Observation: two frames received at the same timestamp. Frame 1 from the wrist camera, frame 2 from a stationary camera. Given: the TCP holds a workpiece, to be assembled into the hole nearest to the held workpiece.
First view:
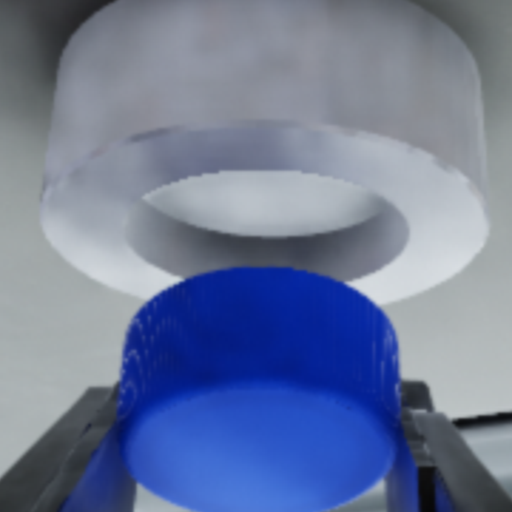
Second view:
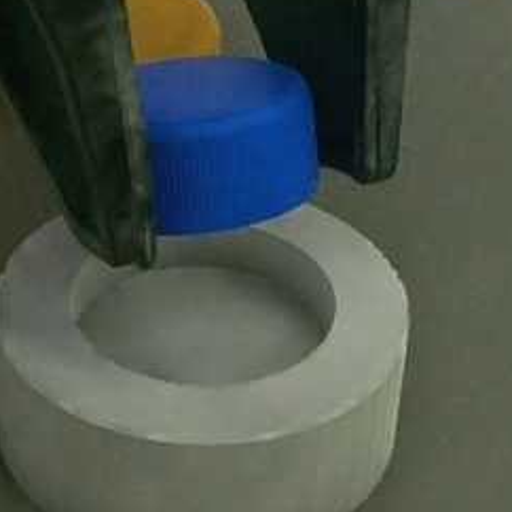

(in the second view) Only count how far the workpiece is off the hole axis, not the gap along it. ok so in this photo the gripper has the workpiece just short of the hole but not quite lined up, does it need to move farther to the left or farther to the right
farther to the right
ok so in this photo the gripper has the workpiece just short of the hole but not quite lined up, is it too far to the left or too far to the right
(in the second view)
too far to the left
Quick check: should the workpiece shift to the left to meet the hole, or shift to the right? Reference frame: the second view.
It should shift to the right.
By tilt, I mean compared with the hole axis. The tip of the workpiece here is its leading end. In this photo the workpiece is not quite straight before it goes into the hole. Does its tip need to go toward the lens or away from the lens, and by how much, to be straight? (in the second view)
Away from the lens, 14°
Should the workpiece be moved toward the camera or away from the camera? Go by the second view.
toward the camera
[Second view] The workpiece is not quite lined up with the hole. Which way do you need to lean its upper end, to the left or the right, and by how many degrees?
To the right, 8°
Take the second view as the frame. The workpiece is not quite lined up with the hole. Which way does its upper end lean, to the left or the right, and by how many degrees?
To the left, 8°
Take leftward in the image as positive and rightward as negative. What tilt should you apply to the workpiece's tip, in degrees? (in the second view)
8°
